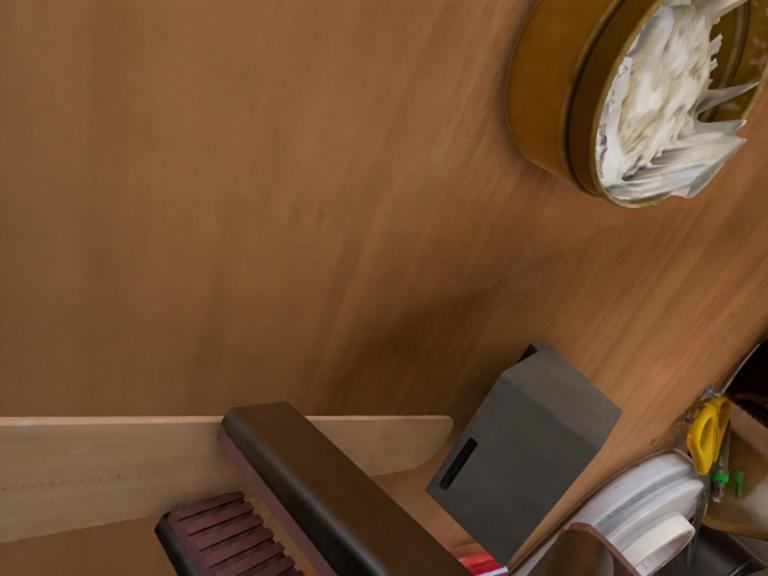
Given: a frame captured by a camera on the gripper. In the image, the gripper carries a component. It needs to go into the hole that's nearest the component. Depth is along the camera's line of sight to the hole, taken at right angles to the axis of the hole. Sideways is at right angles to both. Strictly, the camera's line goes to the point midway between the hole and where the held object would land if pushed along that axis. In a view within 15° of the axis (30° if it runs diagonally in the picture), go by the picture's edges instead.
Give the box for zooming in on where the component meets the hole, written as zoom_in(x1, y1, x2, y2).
zoom_in(300, 296, 580, 576)
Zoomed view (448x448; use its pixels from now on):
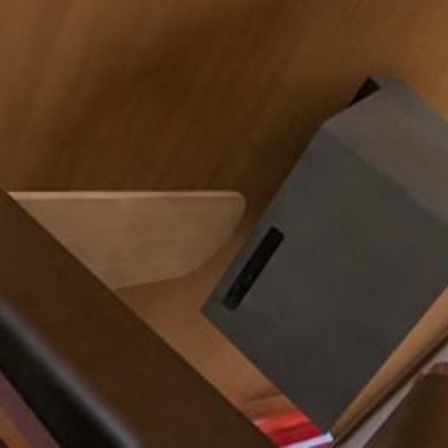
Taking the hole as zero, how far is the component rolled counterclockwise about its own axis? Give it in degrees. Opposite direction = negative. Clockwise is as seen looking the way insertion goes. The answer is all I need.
1
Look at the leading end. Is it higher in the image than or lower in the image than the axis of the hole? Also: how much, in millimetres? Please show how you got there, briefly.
Leading end at (228, 232), hole at (252, 270)
Gap along the axis ≈ 1.9 mm
Pushed straight in, it lands at (232, 230)
Its miss has a component of 43.9 px up in the image
Scale that way ≈ 4.14 px/mm
Offset = 43.9 / 4.14 = 10.6 mm
So: Higher, 10.6 mm
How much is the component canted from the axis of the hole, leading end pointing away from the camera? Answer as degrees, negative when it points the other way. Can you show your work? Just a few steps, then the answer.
Leading end at (228, 232)
50 mm back along its center line: (118, 242)
If it were straight, that would be at (112, 315)
The difference has a component of 37.9 px towards the camera
At about 3.67 px/mm, that's 37.9 / 3.67 = 10.3 mm
Its tail end leans asin(10.3 / 50) = 12° that way, so its leading end points away from the camera
So: 12
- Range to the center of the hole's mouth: 21.1 cm
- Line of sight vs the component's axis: 27°
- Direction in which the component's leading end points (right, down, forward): [0.55, 0.22, 0.81]
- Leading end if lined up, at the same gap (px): (248, 273)
